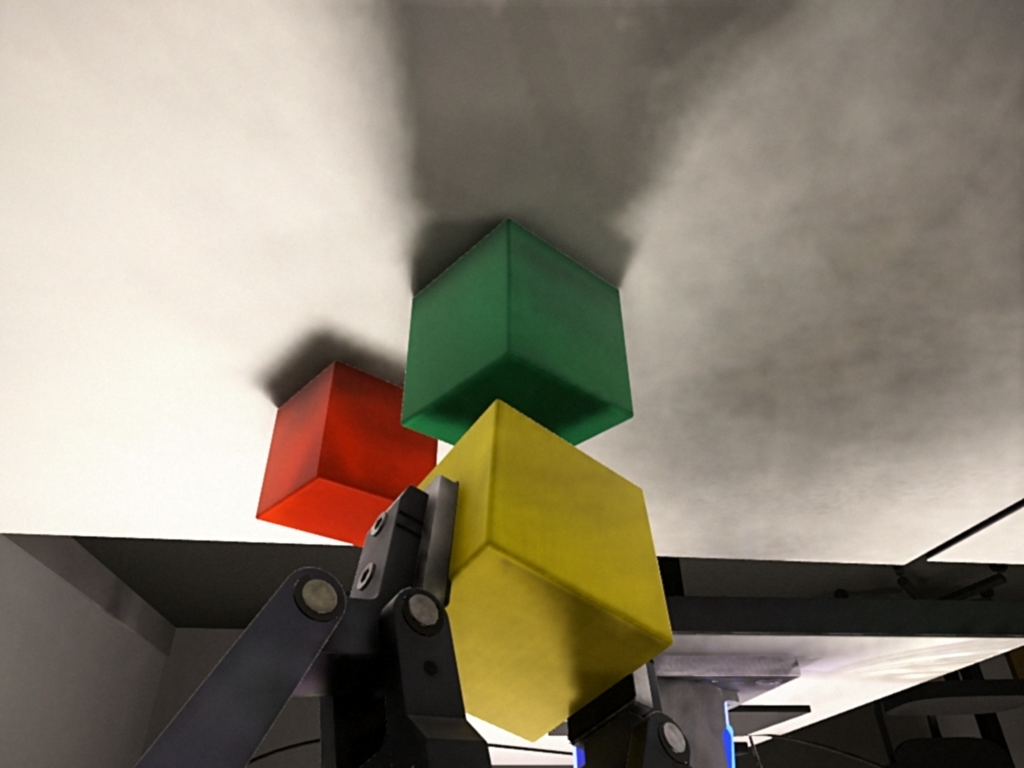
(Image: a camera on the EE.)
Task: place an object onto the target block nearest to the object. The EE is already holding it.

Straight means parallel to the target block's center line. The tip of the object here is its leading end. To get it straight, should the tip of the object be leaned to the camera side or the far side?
Lean it 24° to the camera side.
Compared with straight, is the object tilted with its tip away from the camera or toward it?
It's tilted with its tip away from the camera.
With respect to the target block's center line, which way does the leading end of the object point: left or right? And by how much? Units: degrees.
Right, 1°
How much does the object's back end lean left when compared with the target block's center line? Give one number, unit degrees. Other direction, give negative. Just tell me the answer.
+1
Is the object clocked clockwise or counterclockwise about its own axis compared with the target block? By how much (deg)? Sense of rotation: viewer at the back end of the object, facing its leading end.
Counterclockwise, 5°
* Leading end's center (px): (516, 500)
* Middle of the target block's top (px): (516, 422)
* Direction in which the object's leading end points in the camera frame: [0.02, -0.55, 0.84]
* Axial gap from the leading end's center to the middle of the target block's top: 25 mm
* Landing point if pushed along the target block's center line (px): (516, 422)
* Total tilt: 24°
